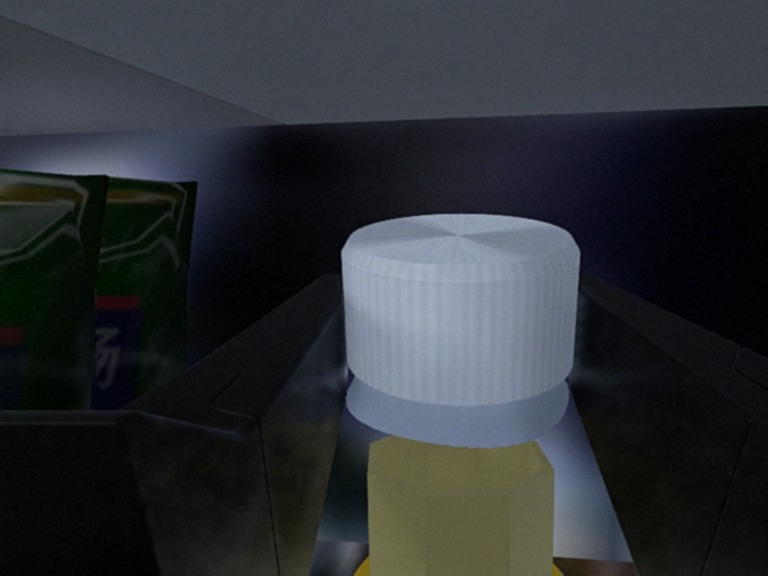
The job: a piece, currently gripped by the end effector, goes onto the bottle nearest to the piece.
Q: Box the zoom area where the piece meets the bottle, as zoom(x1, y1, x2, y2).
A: zoom(250, 160, 660, 570)
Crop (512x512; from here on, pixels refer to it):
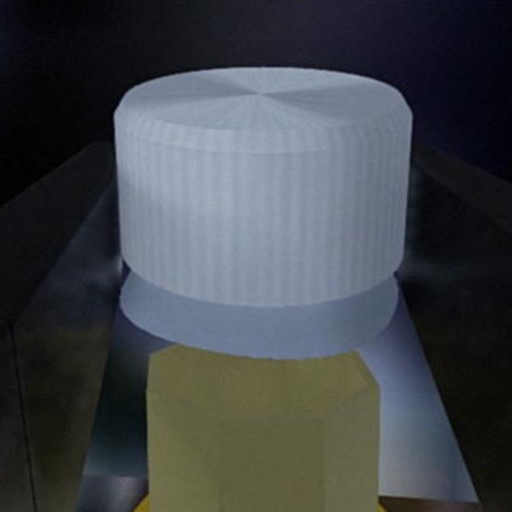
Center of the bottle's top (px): (258, 369)
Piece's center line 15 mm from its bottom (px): (259, 180)
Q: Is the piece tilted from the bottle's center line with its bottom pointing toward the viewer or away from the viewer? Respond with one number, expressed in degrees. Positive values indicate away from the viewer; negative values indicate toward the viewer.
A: 10.3
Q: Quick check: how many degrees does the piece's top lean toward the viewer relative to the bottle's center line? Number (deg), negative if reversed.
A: 10.3
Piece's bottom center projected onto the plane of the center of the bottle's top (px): (259, 358)
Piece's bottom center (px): (259, 284)
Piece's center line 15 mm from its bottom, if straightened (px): (258, 175)
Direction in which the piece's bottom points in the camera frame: [0.03, 0.95, 0.30]
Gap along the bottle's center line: 10.4 mm
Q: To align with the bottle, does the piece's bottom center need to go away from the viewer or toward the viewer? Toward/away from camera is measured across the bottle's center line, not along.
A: Toward
